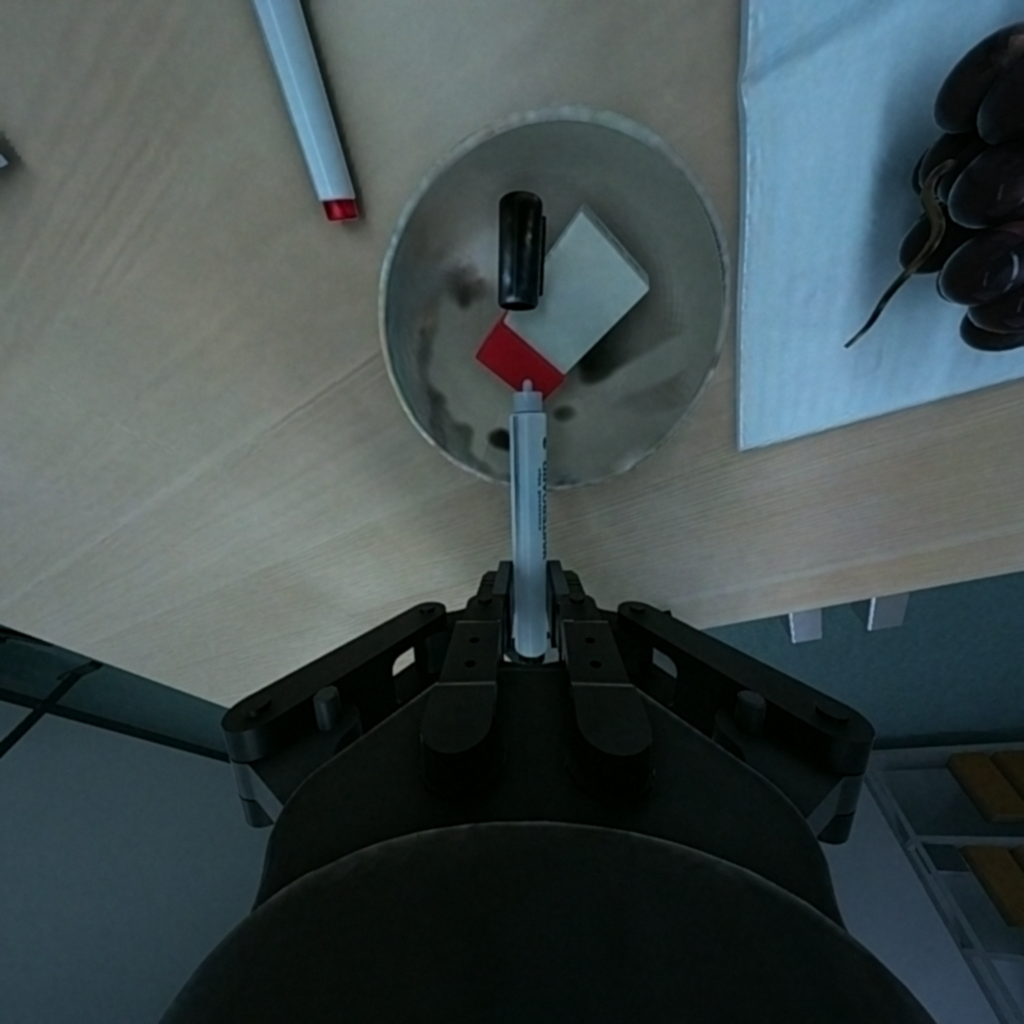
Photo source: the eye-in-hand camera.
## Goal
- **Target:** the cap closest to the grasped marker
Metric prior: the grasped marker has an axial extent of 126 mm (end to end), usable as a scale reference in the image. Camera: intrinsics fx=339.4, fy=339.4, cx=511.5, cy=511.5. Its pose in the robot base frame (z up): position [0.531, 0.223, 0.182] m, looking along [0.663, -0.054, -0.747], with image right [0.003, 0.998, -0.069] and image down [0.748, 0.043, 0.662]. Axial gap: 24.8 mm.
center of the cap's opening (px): [518, 306]
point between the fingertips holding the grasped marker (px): [530, 586]
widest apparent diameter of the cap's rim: 34 px
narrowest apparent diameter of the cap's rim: 8 px
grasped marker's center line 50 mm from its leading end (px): [529, 503]
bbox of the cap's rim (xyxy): [501, 302, 535, 310]
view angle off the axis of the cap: 78°
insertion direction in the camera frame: [0.02, -0.94, -0.33]
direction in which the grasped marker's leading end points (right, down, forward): [-0.02, -0.98, -0.22]
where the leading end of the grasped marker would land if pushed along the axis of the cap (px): [529, 308]
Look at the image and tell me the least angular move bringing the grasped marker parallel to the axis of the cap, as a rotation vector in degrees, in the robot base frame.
[1, 7, -3]
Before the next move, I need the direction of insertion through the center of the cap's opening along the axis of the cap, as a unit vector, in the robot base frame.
[-0.93, 0.00, -0.38]
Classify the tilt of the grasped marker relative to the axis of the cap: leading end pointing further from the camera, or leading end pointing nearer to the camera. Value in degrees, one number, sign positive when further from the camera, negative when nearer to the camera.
7
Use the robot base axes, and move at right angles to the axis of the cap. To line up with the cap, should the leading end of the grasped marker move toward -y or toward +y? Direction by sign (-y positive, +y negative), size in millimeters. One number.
4
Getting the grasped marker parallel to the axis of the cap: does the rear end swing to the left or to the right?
left
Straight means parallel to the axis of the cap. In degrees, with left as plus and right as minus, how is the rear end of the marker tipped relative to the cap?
-3°
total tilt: 7°
